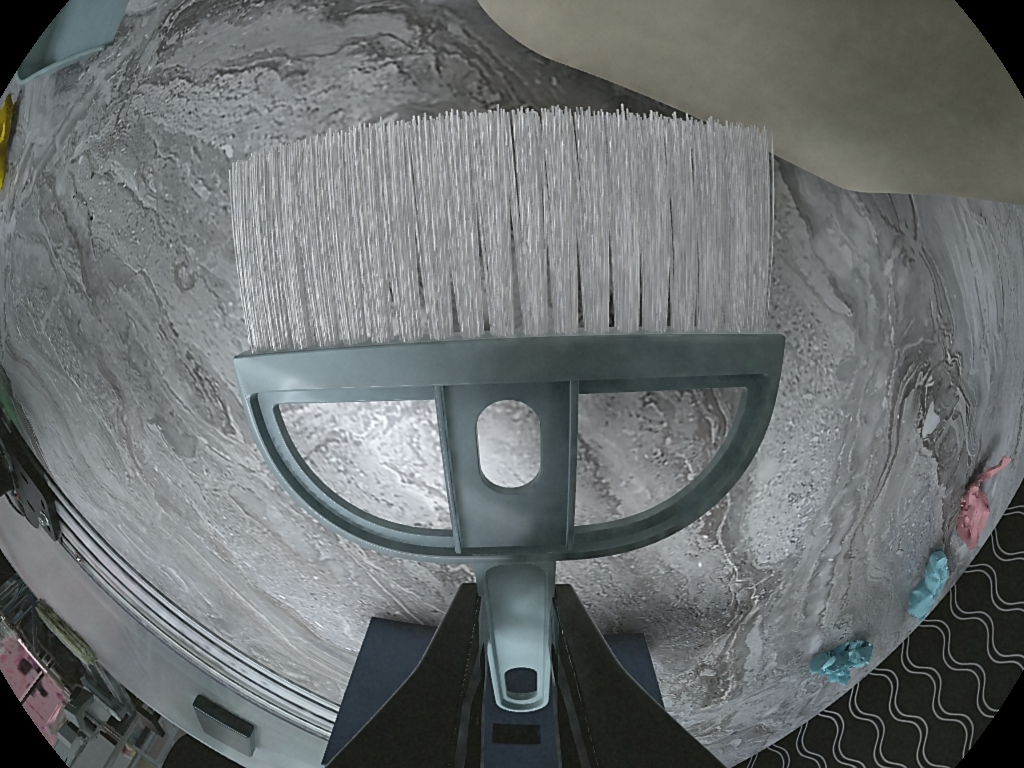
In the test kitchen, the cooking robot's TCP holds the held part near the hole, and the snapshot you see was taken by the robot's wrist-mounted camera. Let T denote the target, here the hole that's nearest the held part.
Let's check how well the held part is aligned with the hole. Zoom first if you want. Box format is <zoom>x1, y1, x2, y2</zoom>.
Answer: <zoom>450, 538, 680, 768</zoom>
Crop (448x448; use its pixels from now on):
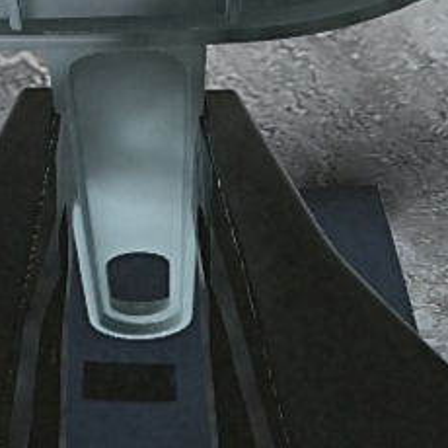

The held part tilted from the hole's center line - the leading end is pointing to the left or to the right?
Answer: right

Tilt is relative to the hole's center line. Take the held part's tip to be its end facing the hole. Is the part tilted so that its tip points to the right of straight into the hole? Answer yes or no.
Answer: yes

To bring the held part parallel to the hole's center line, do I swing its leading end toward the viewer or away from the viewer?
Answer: toward

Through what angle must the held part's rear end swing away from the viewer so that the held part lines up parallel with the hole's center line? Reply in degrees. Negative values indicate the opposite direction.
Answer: 3

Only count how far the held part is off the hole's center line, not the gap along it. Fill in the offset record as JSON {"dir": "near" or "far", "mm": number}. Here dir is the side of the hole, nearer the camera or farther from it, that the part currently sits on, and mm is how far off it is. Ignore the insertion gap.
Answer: {"dir": "near", "mm": 1.9}
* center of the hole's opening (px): (129, 381)
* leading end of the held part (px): (142, 322)
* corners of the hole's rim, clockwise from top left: (83, 360), (176, 363), (177, 402), (81, 399)
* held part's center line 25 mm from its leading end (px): (136, 257)
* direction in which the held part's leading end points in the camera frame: [0.05, 0.94, 0.33]
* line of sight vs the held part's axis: 25°
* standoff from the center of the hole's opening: 34.3 mm
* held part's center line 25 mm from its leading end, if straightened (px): (157, 254)
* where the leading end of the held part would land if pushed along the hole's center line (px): (126, 389)
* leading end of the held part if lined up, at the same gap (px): (145, 314)
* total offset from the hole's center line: 1.9 mm
